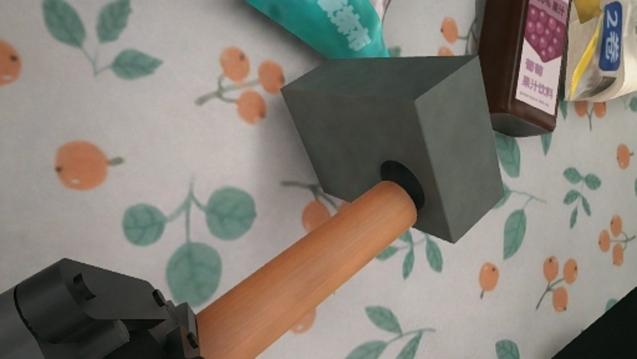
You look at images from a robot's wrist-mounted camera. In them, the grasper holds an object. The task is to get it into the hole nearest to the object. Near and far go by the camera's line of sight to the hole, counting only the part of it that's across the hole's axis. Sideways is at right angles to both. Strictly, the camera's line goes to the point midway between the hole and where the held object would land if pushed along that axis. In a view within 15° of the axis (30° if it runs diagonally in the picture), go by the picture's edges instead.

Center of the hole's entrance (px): (401, 185)
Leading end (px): (397, 202)
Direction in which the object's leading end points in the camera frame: [0.76, -0.50, 0.42]
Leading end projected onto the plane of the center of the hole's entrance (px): (401, 199)
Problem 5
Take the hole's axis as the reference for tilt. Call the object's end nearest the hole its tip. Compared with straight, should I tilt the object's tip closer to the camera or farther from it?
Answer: Closer to the camera.
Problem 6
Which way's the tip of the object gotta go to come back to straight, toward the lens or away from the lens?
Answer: Toward
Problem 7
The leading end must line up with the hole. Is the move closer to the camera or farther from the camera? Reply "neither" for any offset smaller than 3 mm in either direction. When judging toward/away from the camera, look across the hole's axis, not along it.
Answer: Closer
